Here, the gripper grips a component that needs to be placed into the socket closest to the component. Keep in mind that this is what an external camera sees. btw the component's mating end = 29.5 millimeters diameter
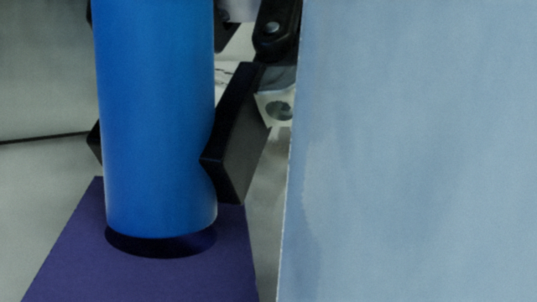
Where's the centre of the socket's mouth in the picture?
(162, 232)

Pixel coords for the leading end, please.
(162, 217)

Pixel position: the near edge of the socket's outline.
(160, 258)

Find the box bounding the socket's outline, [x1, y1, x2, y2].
[104, 211, 217, 258]

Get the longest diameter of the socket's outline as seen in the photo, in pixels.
113 px

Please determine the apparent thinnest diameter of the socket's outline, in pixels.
48 px

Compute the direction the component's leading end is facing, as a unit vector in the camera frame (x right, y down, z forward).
[-0.01, 0.97, 0.26]

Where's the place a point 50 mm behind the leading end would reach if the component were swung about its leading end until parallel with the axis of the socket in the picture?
(174, 31)

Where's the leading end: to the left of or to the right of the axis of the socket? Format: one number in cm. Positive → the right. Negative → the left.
0.00

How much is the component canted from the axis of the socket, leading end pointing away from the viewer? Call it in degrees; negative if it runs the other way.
-2
